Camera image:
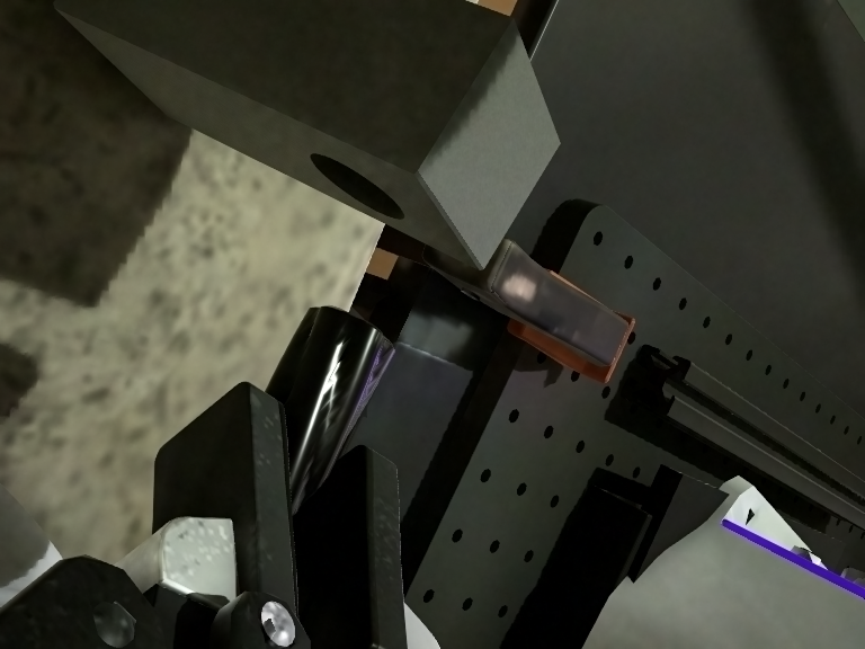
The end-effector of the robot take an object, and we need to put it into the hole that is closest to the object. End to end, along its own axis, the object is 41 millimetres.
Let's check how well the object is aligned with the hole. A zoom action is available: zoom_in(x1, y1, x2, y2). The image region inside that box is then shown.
zoom_in(270, 40, 710, 480)
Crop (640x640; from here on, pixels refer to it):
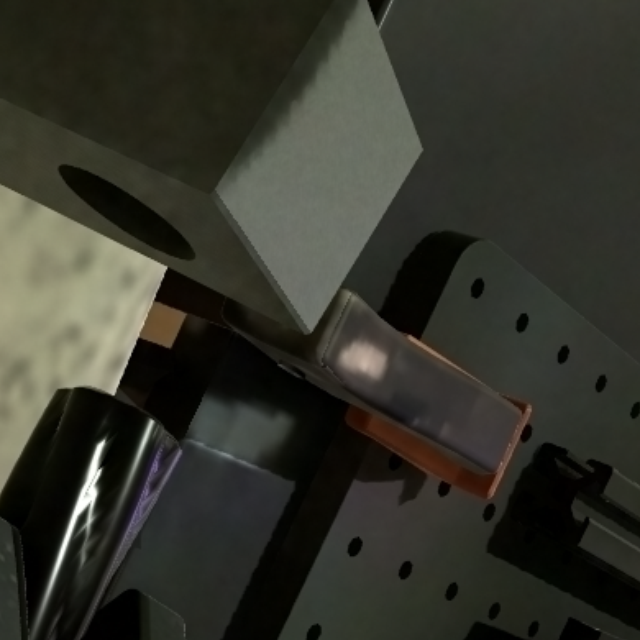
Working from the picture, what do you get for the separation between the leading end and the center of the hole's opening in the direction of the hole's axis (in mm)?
19.2 mm
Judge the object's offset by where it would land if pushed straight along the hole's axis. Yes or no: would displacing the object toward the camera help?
Yes
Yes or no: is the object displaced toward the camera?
No
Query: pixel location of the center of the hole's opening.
x=127, y=213
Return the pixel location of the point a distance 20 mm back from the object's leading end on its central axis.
x=37, y=574
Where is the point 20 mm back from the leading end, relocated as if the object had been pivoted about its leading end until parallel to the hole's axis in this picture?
x=26, y=570
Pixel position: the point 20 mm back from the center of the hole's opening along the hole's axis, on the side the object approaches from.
x=30, y=365
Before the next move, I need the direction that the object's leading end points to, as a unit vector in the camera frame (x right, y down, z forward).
[0.43, -0.85, 0.30]
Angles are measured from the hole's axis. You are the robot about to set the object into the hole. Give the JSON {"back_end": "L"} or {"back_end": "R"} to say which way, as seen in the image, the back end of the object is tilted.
{"back_end": "R"}
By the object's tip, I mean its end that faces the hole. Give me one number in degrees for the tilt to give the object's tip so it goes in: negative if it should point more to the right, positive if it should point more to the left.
-3°
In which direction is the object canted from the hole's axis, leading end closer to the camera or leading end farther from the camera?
Farther
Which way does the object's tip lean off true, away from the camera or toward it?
Away
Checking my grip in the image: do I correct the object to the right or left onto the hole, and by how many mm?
Left, 11.4 mm
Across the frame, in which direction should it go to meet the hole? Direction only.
left
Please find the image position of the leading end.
x=122, y=415
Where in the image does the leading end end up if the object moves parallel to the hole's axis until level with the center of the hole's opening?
x=211, y=272
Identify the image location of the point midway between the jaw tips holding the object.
x=16, y=617
